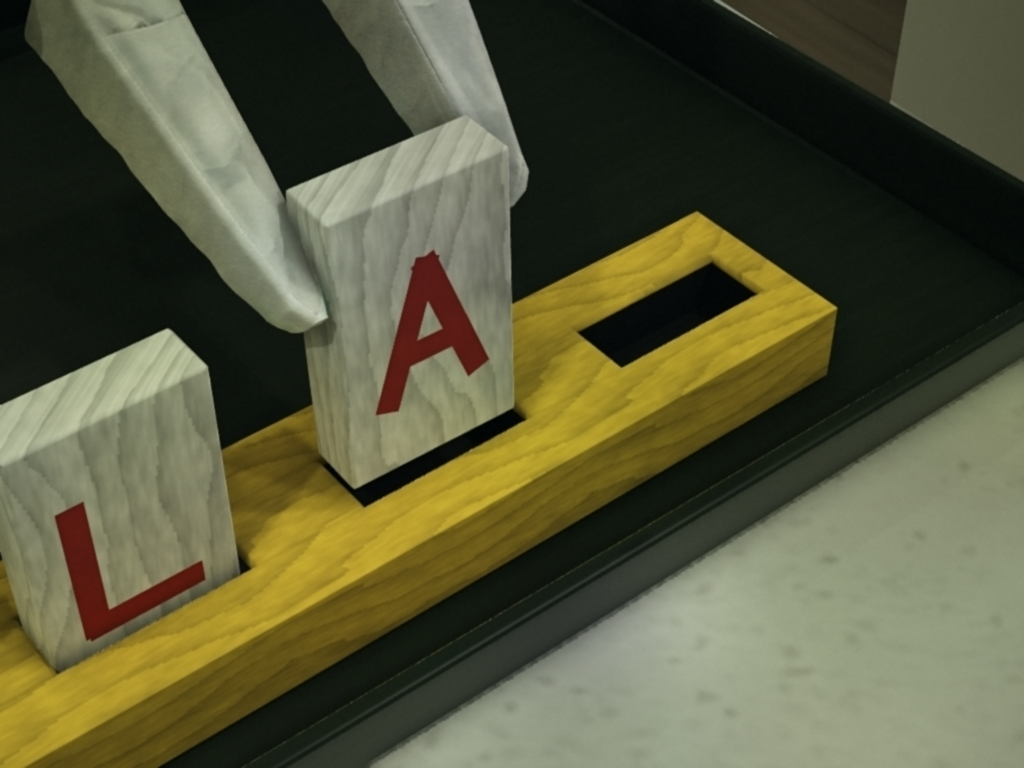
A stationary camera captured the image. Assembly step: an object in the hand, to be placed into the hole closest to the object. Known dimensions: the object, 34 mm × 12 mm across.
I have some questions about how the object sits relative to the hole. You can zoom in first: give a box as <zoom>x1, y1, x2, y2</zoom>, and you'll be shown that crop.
<zoom>170, 40, 790, 660</zoom>
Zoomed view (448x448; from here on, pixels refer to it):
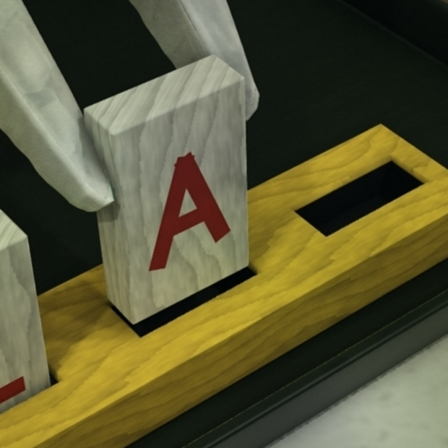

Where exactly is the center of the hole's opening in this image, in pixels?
[184, 287]

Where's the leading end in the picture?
[179, 282]

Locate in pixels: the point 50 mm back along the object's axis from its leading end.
[166, 114]

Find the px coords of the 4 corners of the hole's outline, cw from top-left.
[106, 303], [225, 241], [260, 271], [140, 337]

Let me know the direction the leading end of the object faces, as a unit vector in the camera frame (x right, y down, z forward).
[0.02, 0.74, 0.67]

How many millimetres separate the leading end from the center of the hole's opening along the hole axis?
4.3 mm

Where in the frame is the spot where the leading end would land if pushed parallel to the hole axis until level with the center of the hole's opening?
[179, 295]

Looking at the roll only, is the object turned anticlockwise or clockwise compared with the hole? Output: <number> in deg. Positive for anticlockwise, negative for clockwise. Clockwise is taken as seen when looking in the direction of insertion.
-2

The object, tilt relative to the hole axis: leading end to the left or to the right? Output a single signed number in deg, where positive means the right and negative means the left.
1

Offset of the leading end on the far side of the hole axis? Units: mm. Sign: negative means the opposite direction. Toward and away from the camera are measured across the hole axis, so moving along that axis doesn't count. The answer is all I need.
-2.7

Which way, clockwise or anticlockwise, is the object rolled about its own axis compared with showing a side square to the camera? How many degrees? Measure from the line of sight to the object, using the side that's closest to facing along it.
Anticlockwise, 31°

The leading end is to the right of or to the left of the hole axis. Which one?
Left

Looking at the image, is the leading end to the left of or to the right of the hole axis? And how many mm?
Left, 1.2 mm
